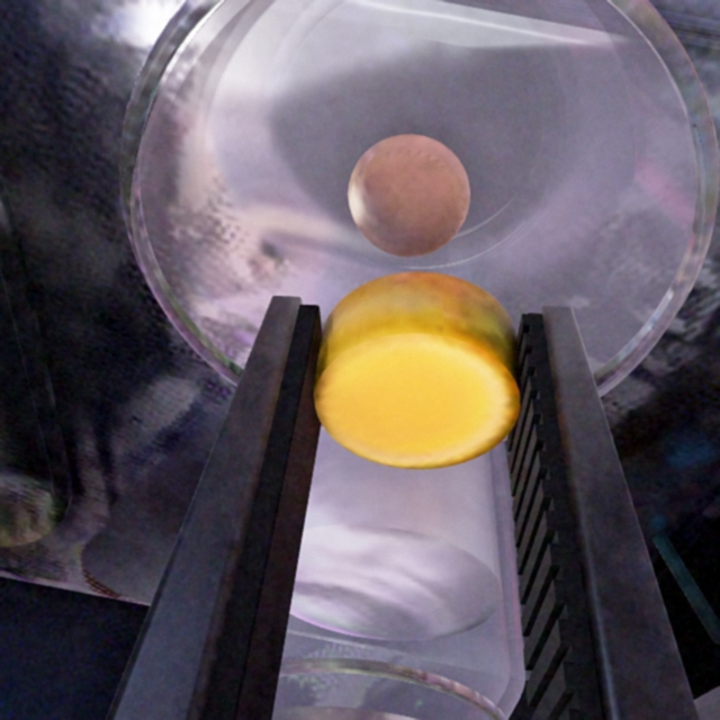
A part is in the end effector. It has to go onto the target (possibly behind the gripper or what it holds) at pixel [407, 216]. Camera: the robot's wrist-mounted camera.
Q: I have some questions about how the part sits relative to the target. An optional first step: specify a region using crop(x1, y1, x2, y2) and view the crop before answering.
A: crop(170, 80, 600, 510)
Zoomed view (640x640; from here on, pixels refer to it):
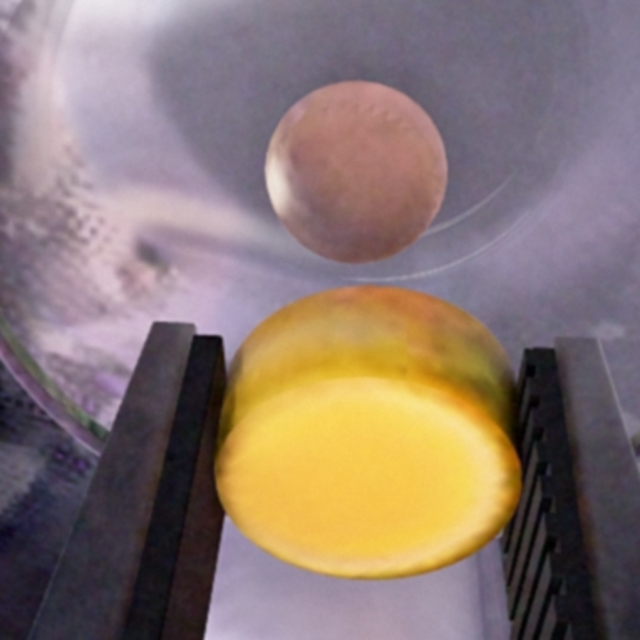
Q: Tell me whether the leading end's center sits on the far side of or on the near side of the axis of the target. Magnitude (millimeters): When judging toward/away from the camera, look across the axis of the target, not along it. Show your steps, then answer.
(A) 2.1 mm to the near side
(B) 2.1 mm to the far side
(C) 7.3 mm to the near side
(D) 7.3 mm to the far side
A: Leading end at (369, 395), target at (354, 202)
Gap along the axis ≈ 29.2 mm
Pushed straight on, it lands at (380, 253)
Its miss has a component of 48.6 px to the far side
Scale that way ≈ 6.64 px/mm
Offset = 48.6 / 6.64 = 7.3 mm
So: D
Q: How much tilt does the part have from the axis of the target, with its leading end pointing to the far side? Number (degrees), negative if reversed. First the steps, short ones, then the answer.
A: Leading end at (369, 395)
10 mm back along its center line: (364, 459)
If it were straight, that would be at (364, 457)
The difference has a component of 2.1 px to the far side
At about 6.84 px/mm, that's 2.1 / 6.84 = 0.3 mm
Its rear end leans asin(0.3 / 10) = 2° that way, so its leading end points to the near side
So: -2
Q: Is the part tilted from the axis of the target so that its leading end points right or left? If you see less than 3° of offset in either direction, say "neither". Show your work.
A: Leading end at (369, 395)
10 mm back along its center line: (364, 459)
If it were straight, that would be at (364, 457)
The difference has a component of 0.4 px right
At about 9.61 px/mm, that's 0.4 / 9.61 = 0.0 mm
Its rear end leans asin(0.0 / 10) = 0° that way
So: neither
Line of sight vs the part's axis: 42°
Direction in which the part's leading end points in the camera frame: [0.11, -0.69, 0.72]
